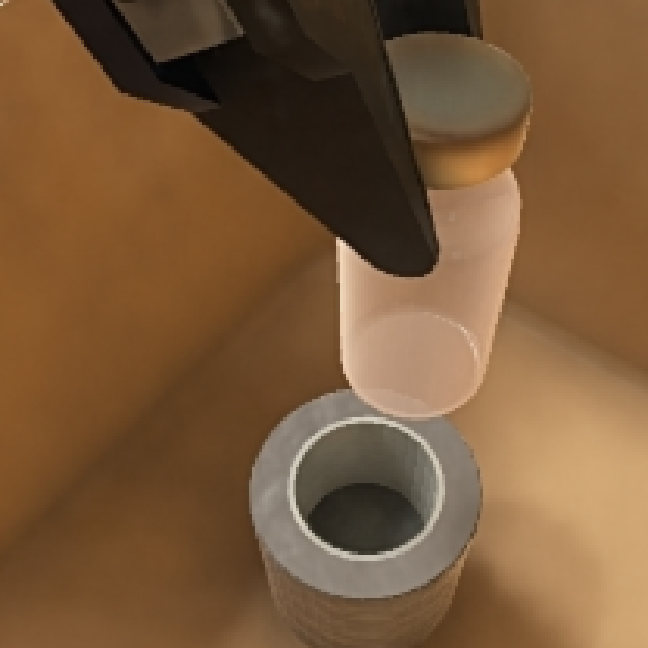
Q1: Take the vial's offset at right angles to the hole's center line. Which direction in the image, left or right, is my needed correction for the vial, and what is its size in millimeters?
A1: Left, 6.2 mm
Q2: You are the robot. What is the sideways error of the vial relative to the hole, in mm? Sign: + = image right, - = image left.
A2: +6.2 mm
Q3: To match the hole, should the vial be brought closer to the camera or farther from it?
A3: Closer
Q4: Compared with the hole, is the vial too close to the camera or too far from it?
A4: Too far
